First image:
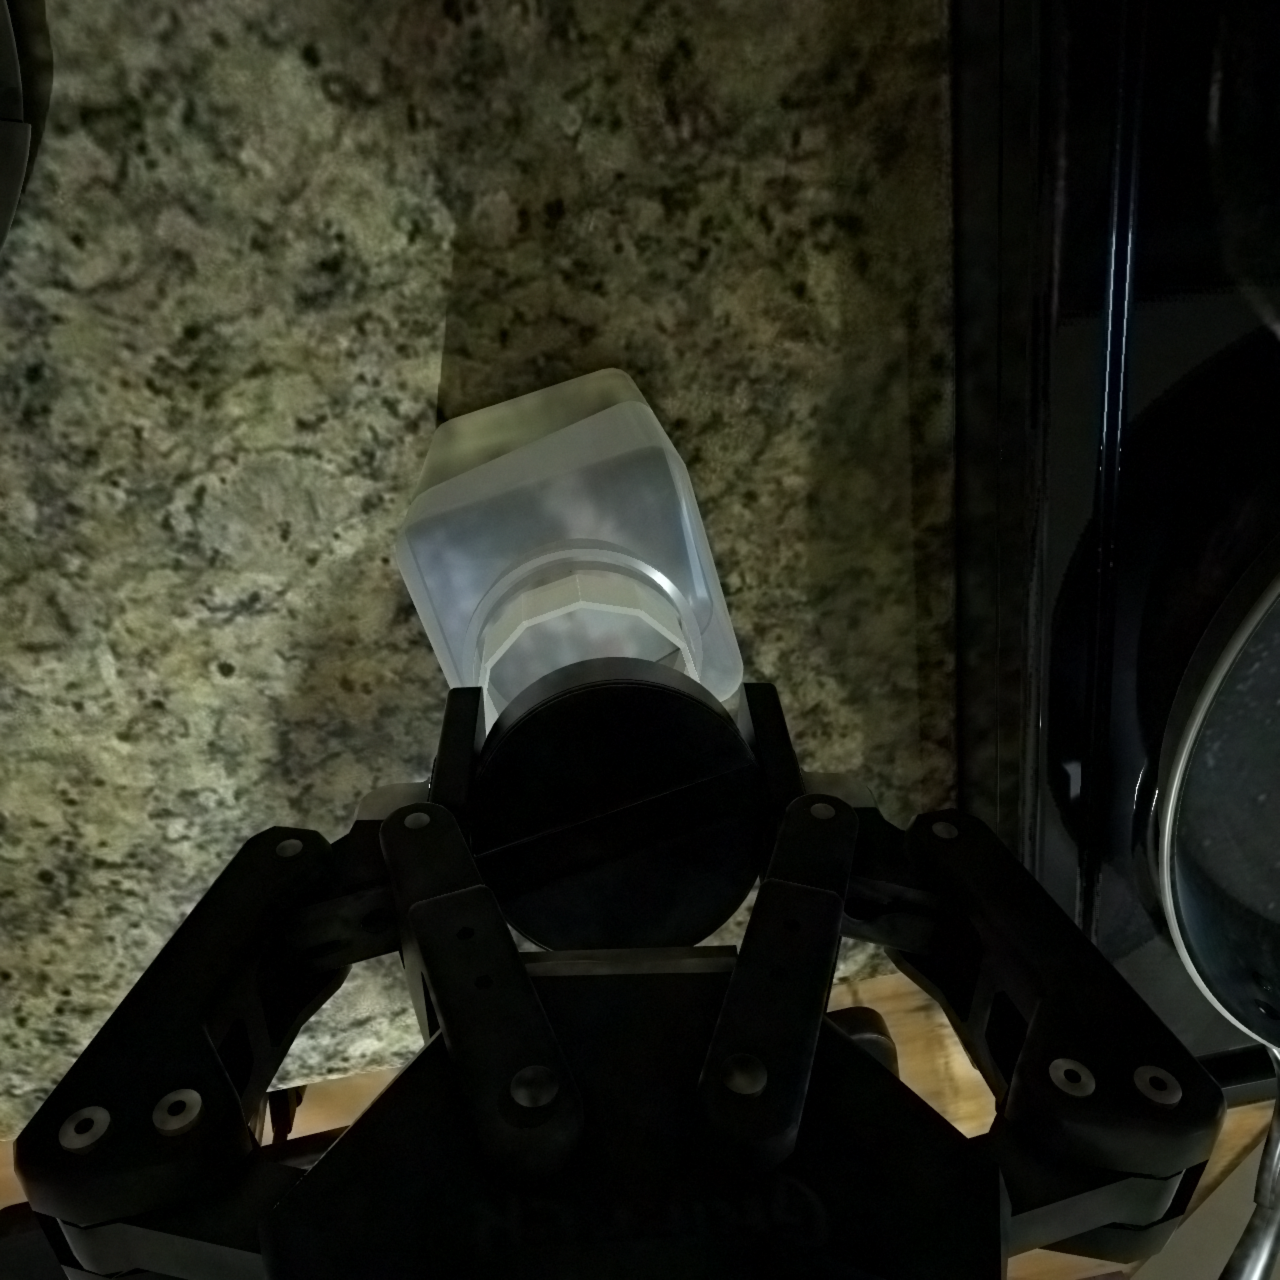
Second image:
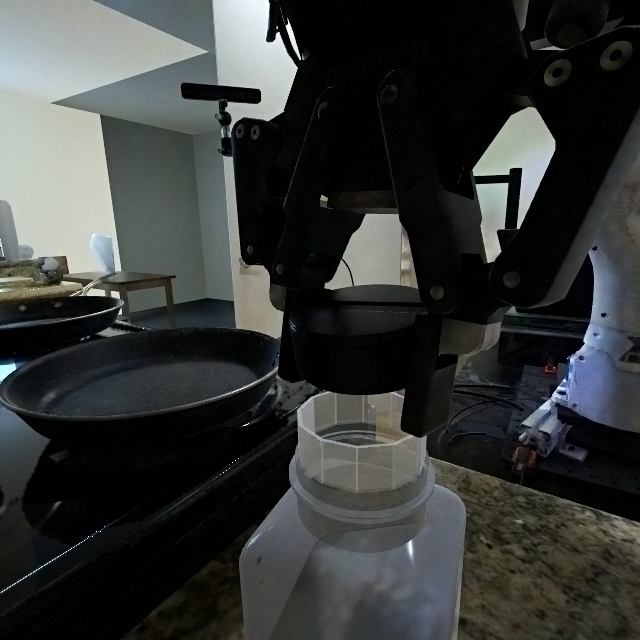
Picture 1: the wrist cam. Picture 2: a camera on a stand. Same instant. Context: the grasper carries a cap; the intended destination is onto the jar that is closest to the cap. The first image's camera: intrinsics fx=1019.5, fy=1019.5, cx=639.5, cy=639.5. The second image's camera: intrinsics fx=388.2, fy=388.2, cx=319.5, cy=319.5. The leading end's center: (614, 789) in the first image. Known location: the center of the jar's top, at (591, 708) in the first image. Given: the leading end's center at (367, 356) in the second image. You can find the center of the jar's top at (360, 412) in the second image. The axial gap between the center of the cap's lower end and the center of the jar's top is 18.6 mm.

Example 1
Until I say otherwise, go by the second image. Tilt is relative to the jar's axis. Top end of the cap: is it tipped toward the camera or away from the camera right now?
toward

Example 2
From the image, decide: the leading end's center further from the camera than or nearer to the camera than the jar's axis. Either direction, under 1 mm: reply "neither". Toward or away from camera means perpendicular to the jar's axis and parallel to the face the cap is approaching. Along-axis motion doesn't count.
further

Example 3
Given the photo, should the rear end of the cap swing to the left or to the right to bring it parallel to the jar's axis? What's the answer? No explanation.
right

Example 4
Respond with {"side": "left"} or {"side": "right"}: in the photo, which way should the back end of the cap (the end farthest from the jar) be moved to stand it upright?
{"side": "right"}
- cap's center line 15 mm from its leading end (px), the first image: (619, 820)
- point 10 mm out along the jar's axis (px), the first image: (594, 731)
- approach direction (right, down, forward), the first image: [-0.11, -0.40, 0.91]
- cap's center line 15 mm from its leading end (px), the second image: (363, 319)
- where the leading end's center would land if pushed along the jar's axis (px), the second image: (366, 402)
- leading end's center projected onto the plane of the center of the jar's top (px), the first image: (606, 741)

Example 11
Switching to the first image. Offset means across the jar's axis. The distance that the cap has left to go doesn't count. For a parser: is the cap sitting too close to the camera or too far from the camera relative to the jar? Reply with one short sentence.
It is too far from the camera.

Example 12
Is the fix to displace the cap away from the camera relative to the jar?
No
